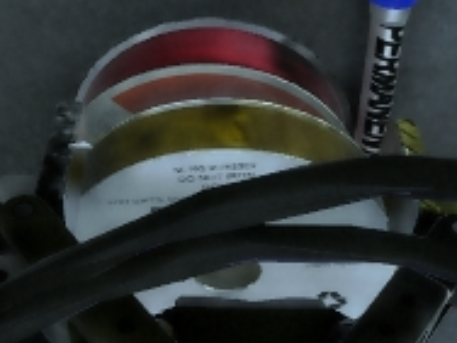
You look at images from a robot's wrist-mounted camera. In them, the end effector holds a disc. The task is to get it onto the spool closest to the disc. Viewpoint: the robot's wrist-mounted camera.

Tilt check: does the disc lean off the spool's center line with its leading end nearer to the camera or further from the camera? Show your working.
If it were straight, the disc would be seen about 48° from end-on
It's seen about 50° from end-on
Its rear end leans 50 - 48 = 2° further from the camera, so its leading end points nearer to the camera
=> nearer

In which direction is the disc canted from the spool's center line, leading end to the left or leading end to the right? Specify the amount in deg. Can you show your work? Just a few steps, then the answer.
Leading end at [223, 218]
20 mm back along its center line: [223, 270]
If it were straight, that would be at [221, 268]
The difference has a component of 1.2 px to the right
At about 3.45 px/mm, that's 1.2 / 3.45 = 0.3 mm
Its rear end leans asin(0.3 / 20) = 1° that way, so its leading end points to the left
=> left, 1 degree
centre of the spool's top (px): [207, 190]
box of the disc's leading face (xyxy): [65, 96, 382, 305]
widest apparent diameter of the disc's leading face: 318 px
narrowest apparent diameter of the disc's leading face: 208 px
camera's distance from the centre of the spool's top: 23.1 cm
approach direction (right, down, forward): [0.03, -0.57, 0.82]
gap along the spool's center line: 13.2 mm
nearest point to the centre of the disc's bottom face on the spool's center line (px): [205, 220]
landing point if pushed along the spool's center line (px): [224, 188]
